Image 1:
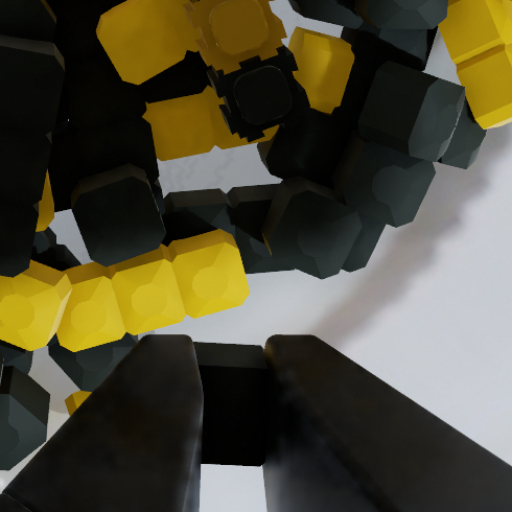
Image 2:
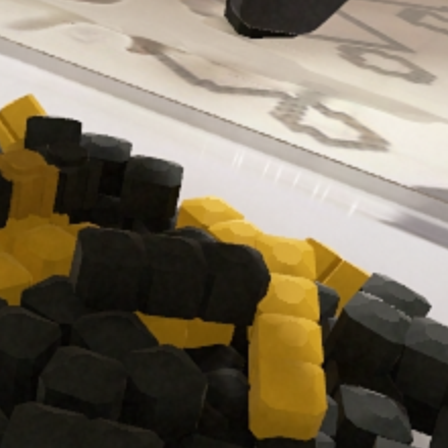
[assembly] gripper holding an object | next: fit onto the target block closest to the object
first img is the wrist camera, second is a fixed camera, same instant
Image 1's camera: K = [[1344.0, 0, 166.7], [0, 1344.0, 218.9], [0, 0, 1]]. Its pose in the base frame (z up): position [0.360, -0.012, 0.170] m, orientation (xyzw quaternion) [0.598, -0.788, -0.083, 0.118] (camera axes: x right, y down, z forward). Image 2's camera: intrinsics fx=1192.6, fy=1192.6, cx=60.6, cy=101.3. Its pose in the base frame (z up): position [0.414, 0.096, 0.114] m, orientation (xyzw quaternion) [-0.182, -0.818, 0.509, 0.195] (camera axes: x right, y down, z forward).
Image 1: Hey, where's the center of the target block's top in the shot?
(150, 300)
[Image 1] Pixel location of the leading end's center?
(222, 390)
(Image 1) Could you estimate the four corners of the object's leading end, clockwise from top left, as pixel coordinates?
(177, 340), (275, 346), (267, 439), (170, 434)
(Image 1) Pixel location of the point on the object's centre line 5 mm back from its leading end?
(228, 410)
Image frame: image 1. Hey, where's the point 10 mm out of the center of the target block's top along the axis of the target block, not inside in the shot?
(158, 333)
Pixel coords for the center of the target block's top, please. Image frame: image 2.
(242, 228)
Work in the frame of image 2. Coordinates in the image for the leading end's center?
(261, 24)
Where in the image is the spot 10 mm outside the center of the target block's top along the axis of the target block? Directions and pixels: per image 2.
(256, 164)
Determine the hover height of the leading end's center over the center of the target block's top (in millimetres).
28.4 mm
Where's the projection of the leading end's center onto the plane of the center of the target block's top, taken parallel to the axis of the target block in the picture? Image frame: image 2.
(220, 213)
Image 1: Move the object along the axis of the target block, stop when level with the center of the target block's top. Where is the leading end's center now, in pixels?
(189, 285)
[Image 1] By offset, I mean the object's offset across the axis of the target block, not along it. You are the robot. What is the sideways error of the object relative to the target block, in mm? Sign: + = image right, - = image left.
+4.4 mm
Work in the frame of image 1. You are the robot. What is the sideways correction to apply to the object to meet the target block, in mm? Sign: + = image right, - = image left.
-4.4 mm
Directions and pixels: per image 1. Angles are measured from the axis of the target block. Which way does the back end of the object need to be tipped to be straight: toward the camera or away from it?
The back end needs to be tipped away from the camera.
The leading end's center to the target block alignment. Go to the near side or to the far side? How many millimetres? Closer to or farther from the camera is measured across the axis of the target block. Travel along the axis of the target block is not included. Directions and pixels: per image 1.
Far side, 0.5 mm
